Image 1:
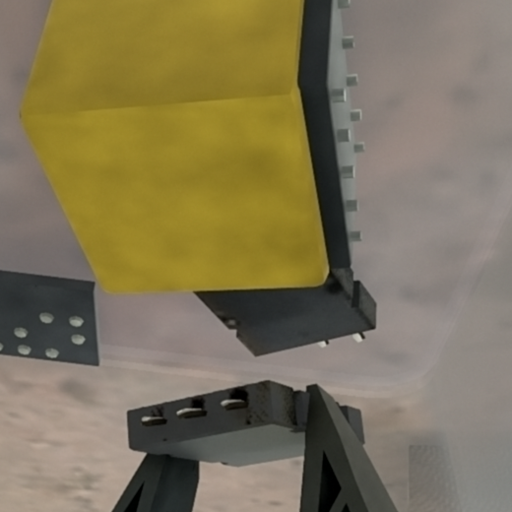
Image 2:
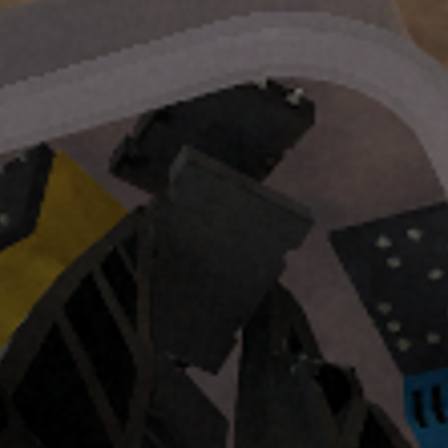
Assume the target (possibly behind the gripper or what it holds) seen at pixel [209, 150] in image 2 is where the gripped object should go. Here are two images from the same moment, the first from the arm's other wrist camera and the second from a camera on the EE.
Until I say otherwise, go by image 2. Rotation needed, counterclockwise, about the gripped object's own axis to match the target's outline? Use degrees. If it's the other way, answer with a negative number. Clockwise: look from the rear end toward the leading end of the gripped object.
-0.1
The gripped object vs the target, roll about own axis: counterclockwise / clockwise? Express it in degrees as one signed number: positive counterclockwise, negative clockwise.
0.1
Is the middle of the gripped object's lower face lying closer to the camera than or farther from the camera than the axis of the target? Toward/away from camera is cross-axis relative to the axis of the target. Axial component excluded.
farther
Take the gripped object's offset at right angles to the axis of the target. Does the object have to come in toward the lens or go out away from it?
in
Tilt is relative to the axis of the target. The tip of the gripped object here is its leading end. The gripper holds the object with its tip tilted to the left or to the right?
The tip is tilted to the left.
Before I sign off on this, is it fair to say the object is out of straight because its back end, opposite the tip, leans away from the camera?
No
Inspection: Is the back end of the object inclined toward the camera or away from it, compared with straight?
The back end is inclined 18.8° toward the camera.
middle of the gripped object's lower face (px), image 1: (249, 409)
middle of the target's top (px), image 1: (271, 296)
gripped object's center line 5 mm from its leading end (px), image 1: (252, 448)
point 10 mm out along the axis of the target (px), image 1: (266, 358)
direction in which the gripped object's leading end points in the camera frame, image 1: [-0.08, -0.97, 0.24]
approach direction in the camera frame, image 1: [0.10, -0.84, 0.53]
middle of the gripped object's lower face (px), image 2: (198, 252)
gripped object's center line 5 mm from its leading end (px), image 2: (202, 271)
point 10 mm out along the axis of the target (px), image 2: (202, 199)
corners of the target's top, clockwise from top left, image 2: (196, 61), (316, 124), (221, 231), (106, 174)
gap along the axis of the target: 18.2 mm
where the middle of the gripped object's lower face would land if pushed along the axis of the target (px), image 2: (210, 158)
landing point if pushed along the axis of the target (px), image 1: (260, 292)
